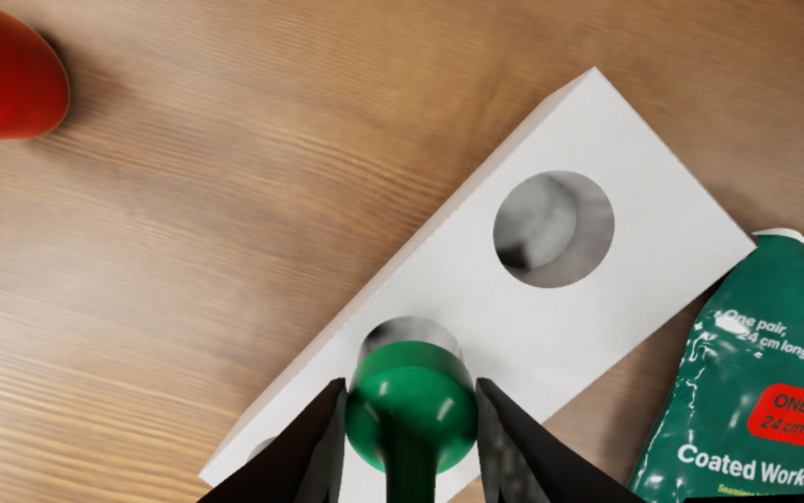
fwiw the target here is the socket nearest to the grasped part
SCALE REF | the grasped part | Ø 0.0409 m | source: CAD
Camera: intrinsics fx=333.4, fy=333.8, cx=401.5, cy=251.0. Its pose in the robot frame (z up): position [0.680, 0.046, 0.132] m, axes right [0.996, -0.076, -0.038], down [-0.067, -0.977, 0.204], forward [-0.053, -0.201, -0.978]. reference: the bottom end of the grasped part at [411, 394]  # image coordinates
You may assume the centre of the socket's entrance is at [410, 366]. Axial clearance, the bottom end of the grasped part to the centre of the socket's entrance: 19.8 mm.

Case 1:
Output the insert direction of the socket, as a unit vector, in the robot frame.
[0.00, 0.00, -1.00]
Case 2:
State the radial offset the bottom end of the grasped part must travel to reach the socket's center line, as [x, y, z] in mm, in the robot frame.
[-0.7, -1.7, 0.0]
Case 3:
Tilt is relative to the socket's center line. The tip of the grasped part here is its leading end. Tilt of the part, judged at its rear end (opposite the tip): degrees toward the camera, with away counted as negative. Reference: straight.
-6.0°
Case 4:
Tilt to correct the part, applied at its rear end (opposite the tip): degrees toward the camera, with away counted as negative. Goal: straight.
6.0°
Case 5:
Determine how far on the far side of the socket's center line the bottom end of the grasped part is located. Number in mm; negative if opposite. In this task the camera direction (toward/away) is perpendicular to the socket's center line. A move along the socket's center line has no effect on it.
-2
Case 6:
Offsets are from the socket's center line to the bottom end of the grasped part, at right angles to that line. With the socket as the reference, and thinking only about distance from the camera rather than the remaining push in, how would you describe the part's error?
Closer to the camera than the target
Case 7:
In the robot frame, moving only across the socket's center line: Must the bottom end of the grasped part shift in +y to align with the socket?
No
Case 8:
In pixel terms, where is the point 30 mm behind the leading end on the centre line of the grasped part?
[411, 481]
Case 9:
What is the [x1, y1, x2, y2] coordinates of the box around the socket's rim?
[357, 315, 464, 413]
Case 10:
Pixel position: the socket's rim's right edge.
[464, 368]
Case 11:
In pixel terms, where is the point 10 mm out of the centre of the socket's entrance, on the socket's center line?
[410, 381]
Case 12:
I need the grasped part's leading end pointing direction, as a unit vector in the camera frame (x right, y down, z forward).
[0.03, -0.31, 0.95]
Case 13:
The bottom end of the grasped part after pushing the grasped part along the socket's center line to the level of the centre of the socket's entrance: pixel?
[412, 362]
